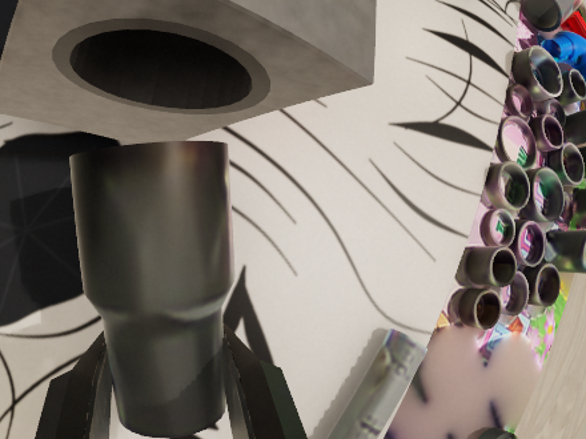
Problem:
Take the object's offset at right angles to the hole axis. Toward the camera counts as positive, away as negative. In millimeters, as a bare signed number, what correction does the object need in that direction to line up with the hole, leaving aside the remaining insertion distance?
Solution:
13
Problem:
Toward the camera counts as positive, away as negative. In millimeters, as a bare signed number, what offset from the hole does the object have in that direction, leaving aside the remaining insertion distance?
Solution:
-13
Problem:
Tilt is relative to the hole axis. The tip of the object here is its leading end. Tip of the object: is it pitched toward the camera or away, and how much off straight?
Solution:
Toward, 9.4°
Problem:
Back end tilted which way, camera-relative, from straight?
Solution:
Away from the camera.
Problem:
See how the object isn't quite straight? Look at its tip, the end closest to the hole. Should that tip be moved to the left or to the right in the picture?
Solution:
Right
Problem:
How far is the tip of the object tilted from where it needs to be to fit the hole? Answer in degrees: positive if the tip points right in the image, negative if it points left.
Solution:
-14.2°
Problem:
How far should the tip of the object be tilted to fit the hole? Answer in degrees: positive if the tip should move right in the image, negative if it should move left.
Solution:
+14.2°
